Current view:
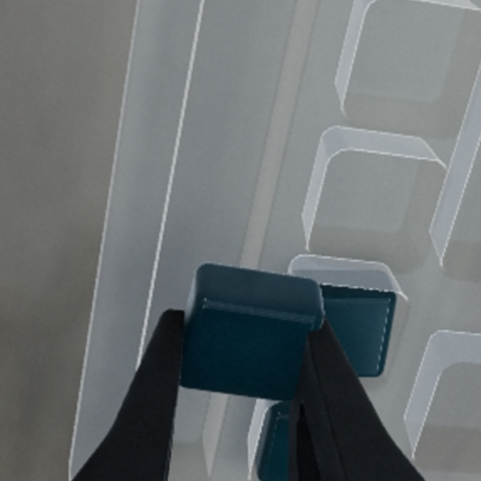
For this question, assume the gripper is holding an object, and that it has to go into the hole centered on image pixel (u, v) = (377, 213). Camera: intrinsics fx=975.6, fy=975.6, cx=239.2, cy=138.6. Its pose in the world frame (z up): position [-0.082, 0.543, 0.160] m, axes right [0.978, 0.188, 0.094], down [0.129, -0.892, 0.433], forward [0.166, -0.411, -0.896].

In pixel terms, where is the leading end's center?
(246, 311)

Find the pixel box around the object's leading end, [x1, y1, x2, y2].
[175, 255, 321, 364]

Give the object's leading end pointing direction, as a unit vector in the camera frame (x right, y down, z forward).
[-0.02, -0.54, 0.84]

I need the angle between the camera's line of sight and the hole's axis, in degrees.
33

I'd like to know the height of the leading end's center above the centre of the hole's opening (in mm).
15.2

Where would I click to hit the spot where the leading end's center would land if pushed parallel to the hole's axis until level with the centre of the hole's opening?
(238, 261)

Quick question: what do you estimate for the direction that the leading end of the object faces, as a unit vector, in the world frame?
[0.05, 0.13, -0.99]

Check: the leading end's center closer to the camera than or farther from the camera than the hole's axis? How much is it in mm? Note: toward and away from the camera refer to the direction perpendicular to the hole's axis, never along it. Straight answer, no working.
1.2 mm farther

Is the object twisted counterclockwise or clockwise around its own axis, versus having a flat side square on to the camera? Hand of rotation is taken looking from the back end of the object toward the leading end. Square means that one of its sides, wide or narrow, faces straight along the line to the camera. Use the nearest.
Clockwise

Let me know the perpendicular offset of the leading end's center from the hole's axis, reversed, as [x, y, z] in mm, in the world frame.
[22.8, 12.9, 0.0]

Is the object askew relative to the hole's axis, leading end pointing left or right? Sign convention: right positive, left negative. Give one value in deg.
+6

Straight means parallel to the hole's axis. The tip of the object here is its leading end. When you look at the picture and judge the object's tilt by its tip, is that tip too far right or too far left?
The tip is too far right.

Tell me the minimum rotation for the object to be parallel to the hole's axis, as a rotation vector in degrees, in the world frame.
[-7, 3, 0]

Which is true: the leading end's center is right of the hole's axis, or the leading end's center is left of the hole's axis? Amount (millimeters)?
26.2 mm left

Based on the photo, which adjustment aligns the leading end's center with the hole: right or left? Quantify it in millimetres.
26.2 mm right

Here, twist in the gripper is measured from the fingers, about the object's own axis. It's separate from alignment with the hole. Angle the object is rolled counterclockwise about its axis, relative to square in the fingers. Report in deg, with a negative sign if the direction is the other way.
-6

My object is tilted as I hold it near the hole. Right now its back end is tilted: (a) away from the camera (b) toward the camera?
a

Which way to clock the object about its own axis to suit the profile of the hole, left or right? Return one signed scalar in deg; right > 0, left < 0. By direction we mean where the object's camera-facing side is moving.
-1
